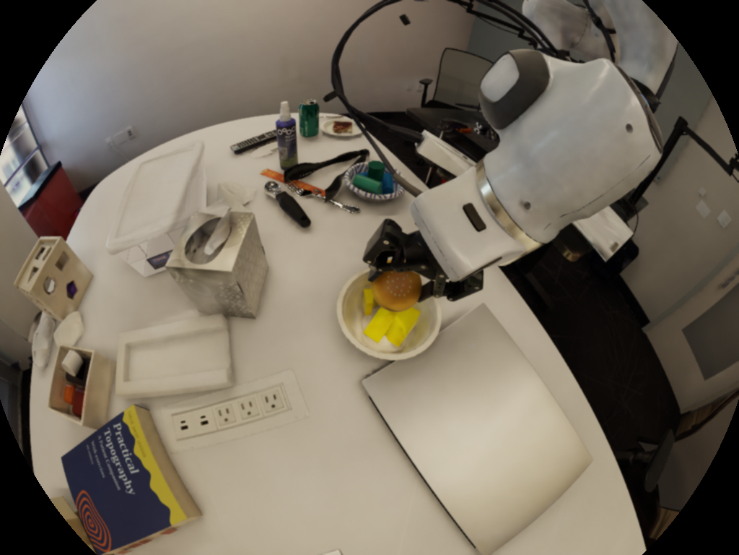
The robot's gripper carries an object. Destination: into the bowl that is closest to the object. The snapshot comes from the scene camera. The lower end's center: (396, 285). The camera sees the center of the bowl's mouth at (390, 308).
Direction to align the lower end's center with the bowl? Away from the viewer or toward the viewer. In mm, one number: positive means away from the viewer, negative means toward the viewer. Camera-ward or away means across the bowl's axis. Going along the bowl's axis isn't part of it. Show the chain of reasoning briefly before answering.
Lower end at (396, 285), bowl at (390, 308)
Gap along the axis ≈ 27.3 mm
Pushed straight in, it lands at (392, 295)
Its miss has a component of 12.4 px away from the viewer
Scale that way ≈ 0.58 px/mm
Offset = 12.4 / 0.58 = 21.4 mm
Answer: -21.4
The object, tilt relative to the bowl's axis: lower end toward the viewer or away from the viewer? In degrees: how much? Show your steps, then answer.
Lower end at (396, 285)
20 mm back along its center line: (400, 283)
If it were straight, that would be at (398, 277)
The difference has a component of 4.5 px toward the viewer
At about 0.6 px/mm, that's 4.5 / 0.6 = 7.5 mm
Its top leans asin(7.5 / 20) = 22° that way, so its lower end points away from the viewer
Answer: Away, 22°
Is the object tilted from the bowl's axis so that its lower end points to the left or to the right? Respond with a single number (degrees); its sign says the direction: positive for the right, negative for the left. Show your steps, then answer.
Lower end at (396, 285)
20 mm back along its center line: (400, 283)
If it were straight, that would be at (398, 277)
The difference has a component of 3.8 px to the right
At about 0.75 px/mm, that's 3.8 / 0.75 = 5.1 mm
Its top leans asin(5.1 / 20) = 15° that way, so its lower end points to the left
Answer: -15
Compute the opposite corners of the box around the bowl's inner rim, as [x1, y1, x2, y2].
[341, 269, 436, 354]
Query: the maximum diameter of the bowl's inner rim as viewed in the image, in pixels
96 px
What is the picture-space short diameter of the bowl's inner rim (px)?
83 px
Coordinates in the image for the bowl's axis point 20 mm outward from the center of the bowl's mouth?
(392, 301)
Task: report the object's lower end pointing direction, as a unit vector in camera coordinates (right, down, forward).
[-0.21, 0.15, 0.97]
